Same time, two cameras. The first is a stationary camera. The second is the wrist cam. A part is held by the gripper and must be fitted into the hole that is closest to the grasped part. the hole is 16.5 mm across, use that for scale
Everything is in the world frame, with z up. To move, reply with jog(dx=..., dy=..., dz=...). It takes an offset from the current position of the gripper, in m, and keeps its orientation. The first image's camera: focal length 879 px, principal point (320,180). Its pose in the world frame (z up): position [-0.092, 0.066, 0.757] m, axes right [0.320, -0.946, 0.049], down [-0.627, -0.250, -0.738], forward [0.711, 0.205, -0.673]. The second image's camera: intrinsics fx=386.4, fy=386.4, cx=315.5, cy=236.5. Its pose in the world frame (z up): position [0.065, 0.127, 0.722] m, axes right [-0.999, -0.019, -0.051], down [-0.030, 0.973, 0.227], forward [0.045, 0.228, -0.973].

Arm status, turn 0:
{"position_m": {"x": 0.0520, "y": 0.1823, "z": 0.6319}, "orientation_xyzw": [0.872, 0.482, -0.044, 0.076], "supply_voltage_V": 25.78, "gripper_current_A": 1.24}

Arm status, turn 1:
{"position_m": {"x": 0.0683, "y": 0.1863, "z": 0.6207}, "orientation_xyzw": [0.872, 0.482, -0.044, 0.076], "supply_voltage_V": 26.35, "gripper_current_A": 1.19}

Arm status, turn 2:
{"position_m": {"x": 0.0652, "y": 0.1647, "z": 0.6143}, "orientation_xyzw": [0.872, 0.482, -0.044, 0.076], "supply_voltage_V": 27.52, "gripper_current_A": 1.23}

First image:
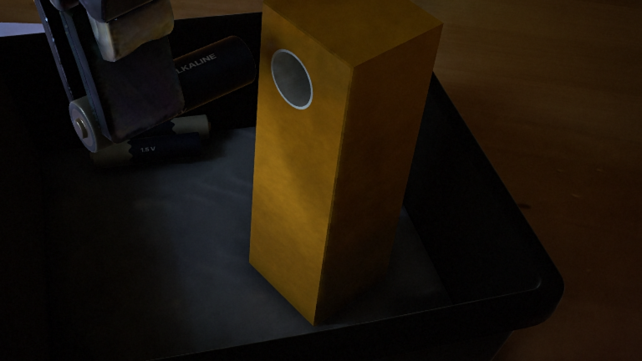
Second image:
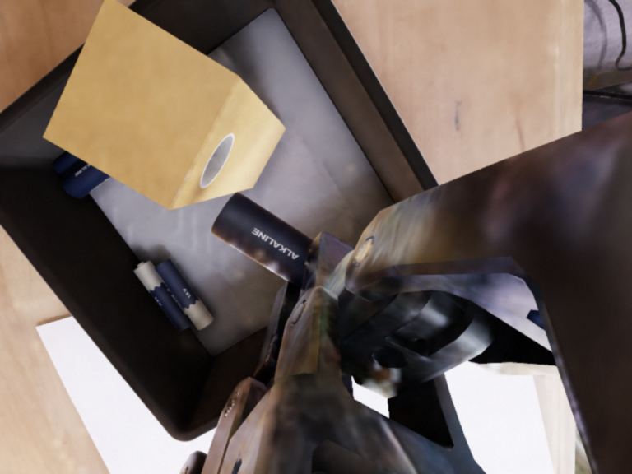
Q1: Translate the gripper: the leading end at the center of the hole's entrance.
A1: jog(dx=0.0027, dy=-0.0138, dz=-0.0050)
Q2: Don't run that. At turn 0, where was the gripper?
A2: {"x": 0.0520, "y": 0.1823, "z": 0.6319}
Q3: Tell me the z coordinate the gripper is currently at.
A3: 0.6143
